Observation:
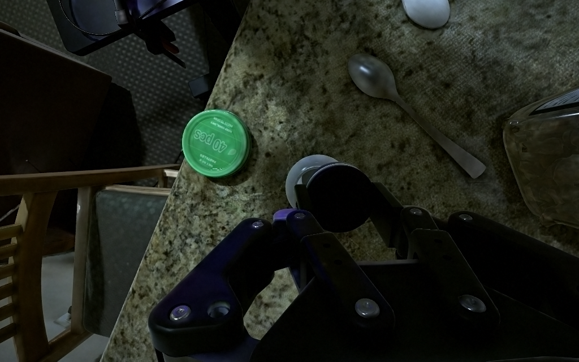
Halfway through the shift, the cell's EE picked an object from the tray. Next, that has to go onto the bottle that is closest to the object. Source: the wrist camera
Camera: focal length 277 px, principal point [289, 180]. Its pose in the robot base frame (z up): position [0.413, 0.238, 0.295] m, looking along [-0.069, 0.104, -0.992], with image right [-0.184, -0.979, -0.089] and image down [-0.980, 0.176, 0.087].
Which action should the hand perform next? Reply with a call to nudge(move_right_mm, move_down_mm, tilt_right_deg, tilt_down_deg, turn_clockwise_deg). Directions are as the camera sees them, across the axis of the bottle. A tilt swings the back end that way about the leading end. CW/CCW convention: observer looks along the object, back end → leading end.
nudge(-10.6, 1.0, -7, -9, 0)
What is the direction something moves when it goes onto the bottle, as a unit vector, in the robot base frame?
[0.00, 0.00, -1.00]
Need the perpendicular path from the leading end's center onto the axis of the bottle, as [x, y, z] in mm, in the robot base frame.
[0.9, 10.6, 0.0]
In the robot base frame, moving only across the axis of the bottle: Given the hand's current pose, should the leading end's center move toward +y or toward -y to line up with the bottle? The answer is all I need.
+y
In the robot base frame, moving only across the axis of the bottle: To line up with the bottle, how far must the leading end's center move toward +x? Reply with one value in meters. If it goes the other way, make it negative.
0.0009
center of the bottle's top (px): [318, 191]
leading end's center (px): [336, 193]
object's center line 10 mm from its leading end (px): [339, 198]
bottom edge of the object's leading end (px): [334, 224]
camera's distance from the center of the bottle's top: 19.3 cm
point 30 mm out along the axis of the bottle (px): [318, 197]
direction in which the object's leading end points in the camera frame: [-0.03, -0.23, 0.97]
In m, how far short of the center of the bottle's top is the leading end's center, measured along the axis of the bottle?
Can't tell exactly from nearly end-on: probably 0.0050 to 0.0250 m. A side view would settle it.
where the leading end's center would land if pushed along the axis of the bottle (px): [333, 189]
